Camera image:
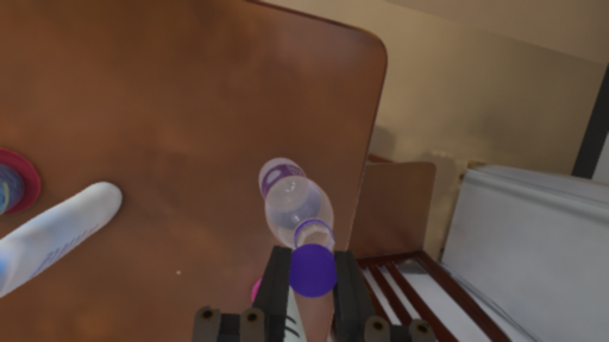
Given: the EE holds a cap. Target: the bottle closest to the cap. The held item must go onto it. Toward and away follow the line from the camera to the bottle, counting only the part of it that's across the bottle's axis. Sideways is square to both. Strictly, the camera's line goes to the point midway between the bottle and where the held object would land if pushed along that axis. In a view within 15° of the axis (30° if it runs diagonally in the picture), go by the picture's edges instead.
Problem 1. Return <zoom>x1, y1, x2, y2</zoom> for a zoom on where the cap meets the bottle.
<zoom>230, 210, 350, 330</zoom>
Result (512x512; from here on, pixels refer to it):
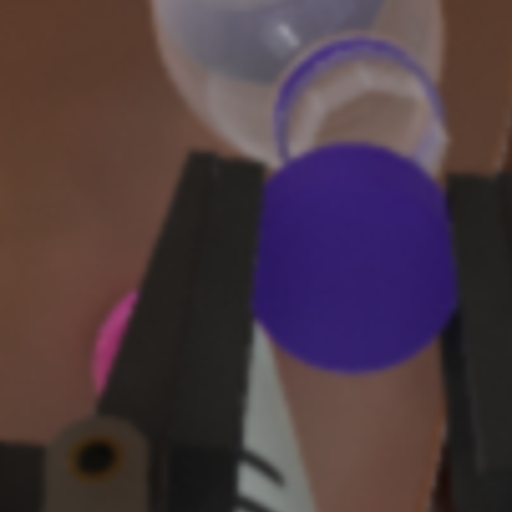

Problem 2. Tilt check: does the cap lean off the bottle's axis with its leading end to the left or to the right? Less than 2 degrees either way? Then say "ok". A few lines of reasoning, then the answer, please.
Leading end at [351, 238]
10 mm back along its center line: [352, 275]
If it were straight, that would be at [367, 274]
The difference has a component of 14.1 px to the left
At about 6.82 px/mm, that's 14.1 / 6.82 = 2.1 mm
Its tail end leans asin(2.1 / 10) = 12° that way, so its leading end points to the right
So: Right

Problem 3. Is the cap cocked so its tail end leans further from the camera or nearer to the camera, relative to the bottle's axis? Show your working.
Leading end at [351, 238]
10 mm back along its center line: [352, 275]
If it were straight, that would be at [367, 274]
The difference has a component of 5.6 px nearer to the camera
At about 5.82 px/mm, that's 5.6 / 5.82 = 1.0 mm
Its tail end leans asin(1.0 / 10) = 6° that way, so its leading end points further from the camera
So: Nearer

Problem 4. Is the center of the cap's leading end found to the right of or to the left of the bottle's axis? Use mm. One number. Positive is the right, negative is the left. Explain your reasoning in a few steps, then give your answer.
Leading end at [351, 238], bottle at [374, 153]
Gap along the axis ≈ 21.5 mm
Pushed straight on, it lands at [321, 171]
Its miss has a component of 55.5 px to the left
Scale that way ≈ 5.76 px/mm
Offset = 55.5 / 5.76 = 9.6 mm
So: -9.6
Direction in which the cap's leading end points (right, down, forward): [0.02, -0.21, 0.98]
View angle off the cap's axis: 31 degrees
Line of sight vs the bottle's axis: 31 degrees
